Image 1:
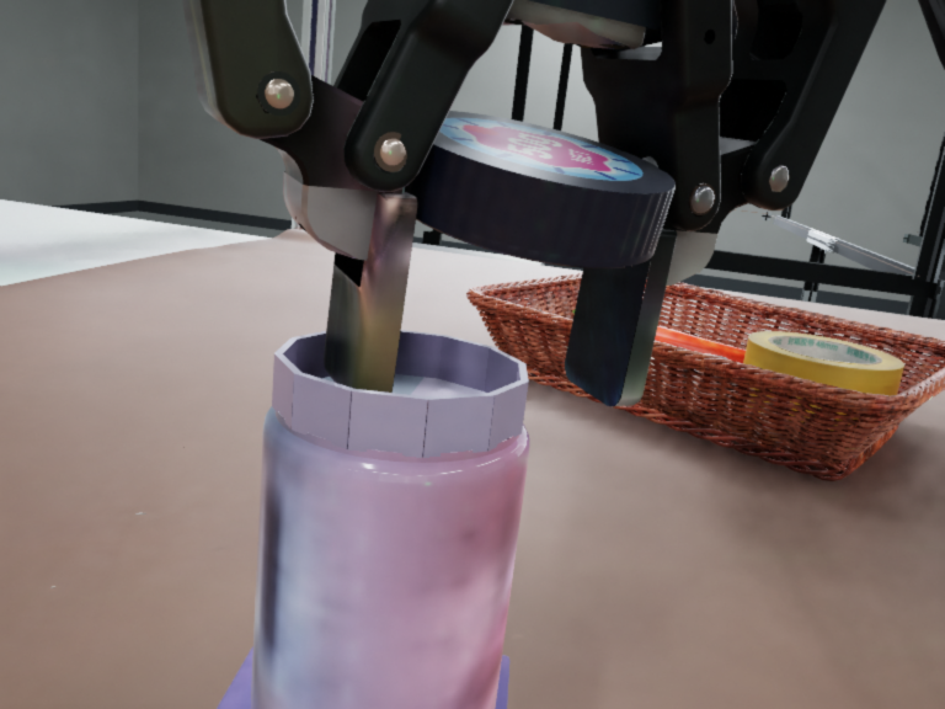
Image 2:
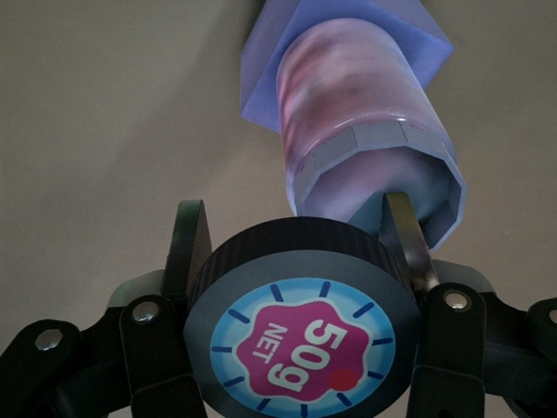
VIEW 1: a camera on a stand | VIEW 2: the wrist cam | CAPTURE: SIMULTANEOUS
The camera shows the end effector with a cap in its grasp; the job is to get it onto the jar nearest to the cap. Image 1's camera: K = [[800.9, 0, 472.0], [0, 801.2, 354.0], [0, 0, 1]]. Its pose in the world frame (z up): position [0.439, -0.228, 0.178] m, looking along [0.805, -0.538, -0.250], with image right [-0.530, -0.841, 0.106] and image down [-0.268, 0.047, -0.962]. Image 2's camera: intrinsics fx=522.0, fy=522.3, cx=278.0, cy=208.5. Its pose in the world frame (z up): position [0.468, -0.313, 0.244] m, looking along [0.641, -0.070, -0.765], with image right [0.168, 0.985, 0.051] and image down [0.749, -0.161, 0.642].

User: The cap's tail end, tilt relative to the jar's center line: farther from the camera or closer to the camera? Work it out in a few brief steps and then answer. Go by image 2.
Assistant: Leading end at (299, 312)
10 mm back along its center line: (302, 342)
If it were straight, that would be at (303, 348)
The difference has a component of 6.0 px closer to the camera
At about 2.76 px/mm, that's 6.0 / 2.76 = 2.2 mm
Its tail end leans asin(2.2 / 10) = 13° that way, so its leading end points farther from the camera
Answer: closer
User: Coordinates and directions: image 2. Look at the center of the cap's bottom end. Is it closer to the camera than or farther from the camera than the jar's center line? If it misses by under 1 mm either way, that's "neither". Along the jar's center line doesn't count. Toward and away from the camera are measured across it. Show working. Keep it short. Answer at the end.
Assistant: Image 2: leading end at (299, 312), jar at (380, 213)
Image 1: leading end at (521, 217), jar at (405, 358)
Let g be the gap along the axis, d the offset away from image 2's camera, and s the offset to the right in image 2
s ≈ -24.4 mm
In image 2 it looks 16.9 mm out along the axis: 0.68 g + 0.73 d + 0.09 s = 16.9
In image 1 it looks 29.0 mm out along the axis: 0.96 g + 0.22 d - 0.14 s = 29.0
Solving: g = 26.3 mm, d = 1.7 mm
Answer: farther
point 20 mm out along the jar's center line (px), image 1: (415, 248)
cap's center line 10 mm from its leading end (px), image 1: (534, 166)
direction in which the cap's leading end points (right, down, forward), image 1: [-0.21, 0.88, 0.43]
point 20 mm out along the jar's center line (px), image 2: (397, 268)
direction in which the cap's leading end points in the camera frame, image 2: [-0.02, -0.46, 0.89]
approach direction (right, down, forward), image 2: [-0.05, -0.64, 0.76]
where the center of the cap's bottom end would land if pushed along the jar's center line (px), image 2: (292, 236)
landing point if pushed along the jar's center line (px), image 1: (505, 348)
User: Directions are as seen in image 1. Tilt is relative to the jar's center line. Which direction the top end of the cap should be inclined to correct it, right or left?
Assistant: It should be inclined to the left.
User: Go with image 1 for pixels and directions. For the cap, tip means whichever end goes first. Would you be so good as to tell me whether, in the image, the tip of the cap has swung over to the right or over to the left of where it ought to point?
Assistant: It has swung 6° over to the left.
